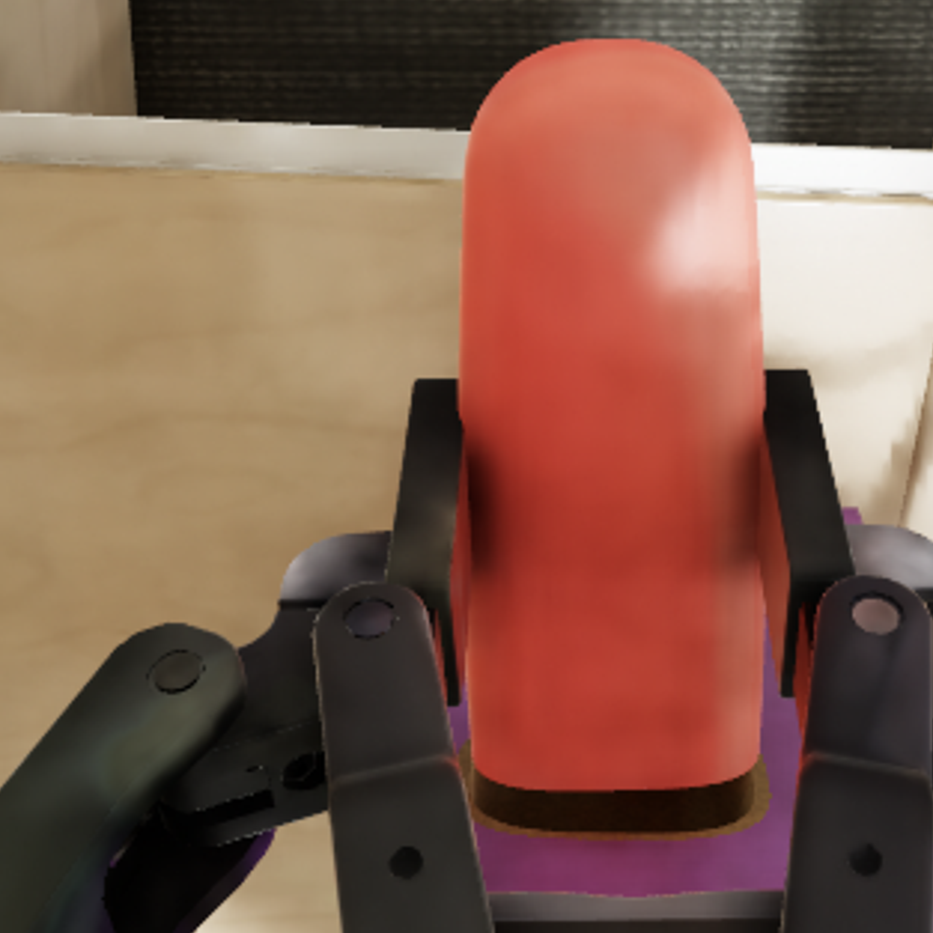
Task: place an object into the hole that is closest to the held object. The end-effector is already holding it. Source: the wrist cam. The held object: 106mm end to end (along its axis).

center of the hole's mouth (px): (612, 776)
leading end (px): (614, 738)
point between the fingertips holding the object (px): (610, 425)
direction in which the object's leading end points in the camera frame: [0.02, 0.90, 0.44]
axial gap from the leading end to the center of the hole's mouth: 12 mm
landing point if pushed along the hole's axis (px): (611, 798)
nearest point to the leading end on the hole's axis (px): (615, 717)
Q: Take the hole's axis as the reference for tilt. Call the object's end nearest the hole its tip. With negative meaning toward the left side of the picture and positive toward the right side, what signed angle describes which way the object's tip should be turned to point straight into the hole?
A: -3°
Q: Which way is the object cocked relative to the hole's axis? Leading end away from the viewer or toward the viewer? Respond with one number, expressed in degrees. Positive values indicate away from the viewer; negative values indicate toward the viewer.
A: 2
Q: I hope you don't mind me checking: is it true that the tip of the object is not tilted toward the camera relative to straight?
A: Yes
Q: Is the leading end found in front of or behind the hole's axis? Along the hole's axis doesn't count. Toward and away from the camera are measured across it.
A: in front
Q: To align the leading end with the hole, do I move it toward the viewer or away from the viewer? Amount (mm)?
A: away, 4 mm
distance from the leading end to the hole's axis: 4 mm
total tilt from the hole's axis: 4°
